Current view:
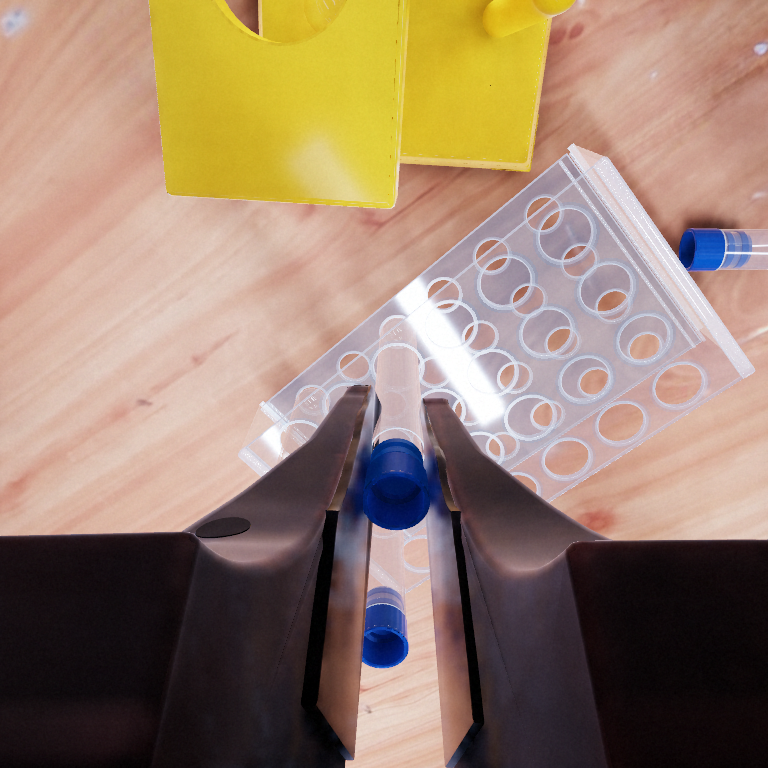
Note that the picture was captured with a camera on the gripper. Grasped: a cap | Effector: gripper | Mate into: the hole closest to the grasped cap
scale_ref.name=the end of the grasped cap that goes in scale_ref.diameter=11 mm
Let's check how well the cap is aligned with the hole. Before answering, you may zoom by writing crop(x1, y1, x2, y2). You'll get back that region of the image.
crop(320, 380, 470, 530)
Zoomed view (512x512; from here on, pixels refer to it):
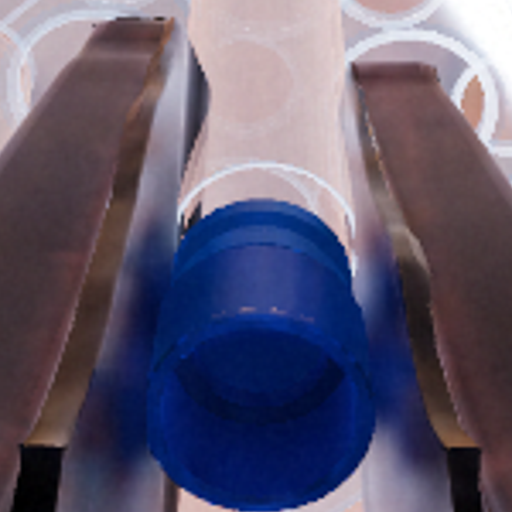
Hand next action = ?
Swing the cap's rear end 3° further from the camera, pivoting on its leading end. Shift the cap 1 mm further from the camera. Then slide it straight in.
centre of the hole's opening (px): [264, 245]
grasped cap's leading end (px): [261, 265]
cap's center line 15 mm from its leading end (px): [258, 400]
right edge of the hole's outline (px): [354, 247]
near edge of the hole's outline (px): [265, 167]
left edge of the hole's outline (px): [173, 243]
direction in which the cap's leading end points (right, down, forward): [0.03, -0.39, 0.92]
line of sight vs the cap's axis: 30°
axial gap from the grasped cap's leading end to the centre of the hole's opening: 3 mm
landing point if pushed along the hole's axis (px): [262, 237]
